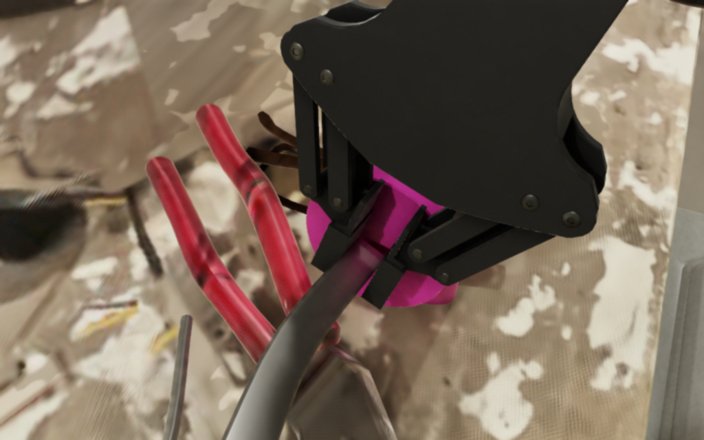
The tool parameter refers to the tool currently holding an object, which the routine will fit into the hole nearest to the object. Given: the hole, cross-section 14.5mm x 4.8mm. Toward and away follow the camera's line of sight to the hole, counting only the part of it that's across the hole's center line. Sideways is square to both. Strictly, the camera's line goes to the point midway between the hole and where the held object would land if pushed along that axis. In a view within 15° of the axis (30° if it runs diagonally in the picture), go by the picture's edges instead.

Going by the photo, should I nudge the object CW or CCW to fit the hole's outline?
Nudge it 14° CCW.
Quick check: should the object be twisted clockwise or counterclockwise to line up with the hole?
counterclockwise
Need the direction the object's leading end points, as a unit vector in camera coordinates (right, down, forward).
[0.36, -0.48, 0.80]
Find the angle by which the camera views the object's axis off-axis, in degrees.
38°
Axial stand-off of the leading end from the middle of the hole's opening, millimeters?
5.5 mm
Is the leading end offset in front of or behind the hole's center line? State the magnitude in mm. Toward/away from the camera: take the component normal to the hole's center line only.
In front, 3.9 mm
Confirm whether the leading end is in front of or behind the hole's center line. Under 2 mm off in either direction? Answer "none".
In front
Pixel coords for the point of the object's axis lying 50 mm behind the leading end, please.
(308, 344)
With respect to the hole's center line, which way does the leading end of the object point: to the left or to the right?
Left
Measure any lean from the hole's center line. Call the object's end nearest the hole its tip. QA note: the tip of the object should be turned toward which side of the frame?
Right
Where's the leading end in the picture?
(370, 248)
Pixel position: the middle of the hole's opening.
(373, 246)
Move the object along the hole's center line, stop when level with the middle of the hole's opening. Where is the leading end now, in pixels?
(377, 239)
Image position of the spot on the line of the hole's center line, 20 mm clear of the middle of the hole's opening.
(347, 281)
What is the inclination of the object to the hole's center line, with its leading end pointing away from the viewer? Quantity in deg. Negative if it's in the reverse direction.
8
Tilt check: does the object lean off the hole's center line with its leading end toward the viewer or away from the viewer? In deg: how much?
Away, 8°
